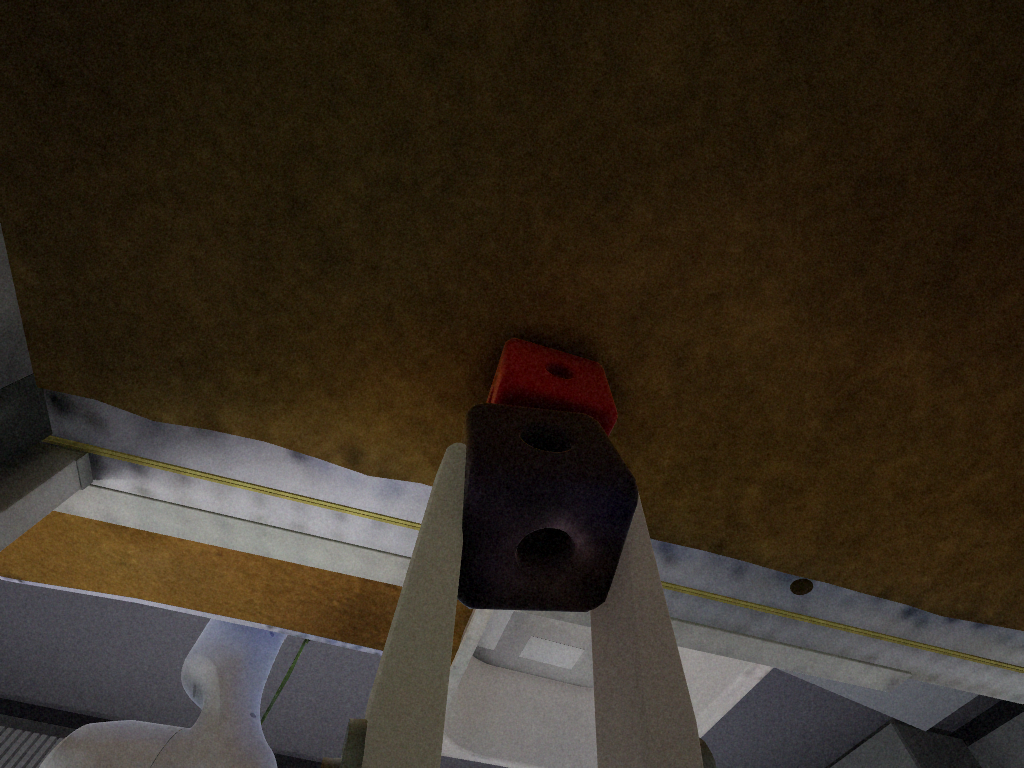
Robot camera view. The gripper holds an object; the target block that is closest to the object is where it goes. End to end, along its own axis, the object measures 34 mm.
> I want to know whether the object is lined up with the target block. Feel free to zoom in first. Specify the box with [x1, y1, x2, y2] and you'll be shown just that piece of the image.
[300, 300, 650, 650]
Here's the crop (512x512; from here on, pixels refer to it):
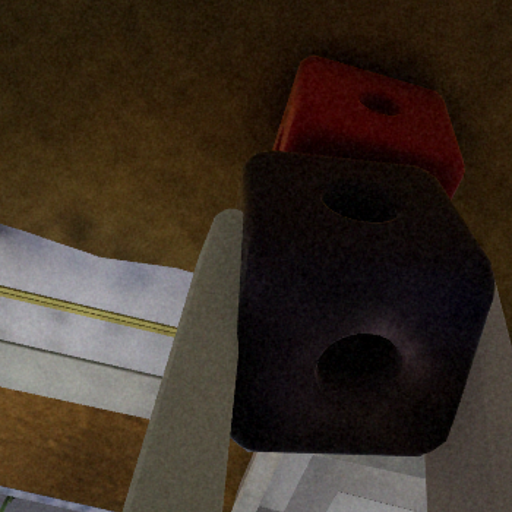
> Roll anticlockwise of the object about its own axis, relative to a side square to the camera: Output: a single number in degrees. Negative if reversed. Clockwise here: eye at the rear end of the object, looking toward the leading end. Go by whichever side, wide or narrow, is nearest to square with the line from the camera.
-23
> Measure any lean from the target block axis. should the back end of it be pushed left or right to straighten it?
left
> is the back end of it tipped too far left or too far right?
right
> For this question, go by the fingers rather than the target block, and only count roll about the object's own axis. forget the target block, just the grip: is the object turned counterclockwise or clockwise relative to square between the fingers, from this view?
counterclockwise
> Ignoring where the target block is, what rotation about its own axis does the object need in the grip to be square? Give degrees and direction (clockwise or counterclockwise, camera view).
5° clockwise
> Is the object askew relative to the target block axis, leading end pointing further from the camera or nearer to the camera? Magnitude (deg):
6° further
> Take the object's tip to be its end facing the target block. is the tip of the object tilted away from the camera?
yes
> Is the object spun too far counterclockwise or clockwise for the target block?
Counterclockwise
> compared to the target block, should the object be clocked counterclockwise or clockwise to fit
clockwise
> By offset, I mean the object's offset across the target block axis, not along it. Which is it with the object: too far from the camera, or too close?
Too far from the camera, 0.8 mm.
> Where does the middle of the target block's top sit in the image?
[354, 217]
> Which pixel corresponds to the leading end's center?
[324, 236]
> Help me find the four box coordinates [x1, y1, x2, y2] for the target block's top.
[252, 123, 466, 298]
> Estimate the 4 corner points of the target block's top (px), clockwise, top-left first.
[296, 123], [466, 171], [404, 298], [252, 258]
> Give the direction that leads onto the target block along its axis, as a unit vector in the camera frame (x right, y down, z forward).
[0.05, -0.47, 0.88]
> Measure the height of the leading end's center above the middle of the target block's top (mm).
5.1
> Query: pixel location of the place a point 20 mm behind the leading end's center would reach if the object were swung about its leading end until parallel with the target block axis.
[320, 316]
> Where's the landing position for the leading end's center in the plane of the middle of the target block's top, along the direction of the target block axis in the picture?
[324, 219]
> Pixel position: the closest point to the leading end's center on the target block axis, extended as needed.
[354, 233]
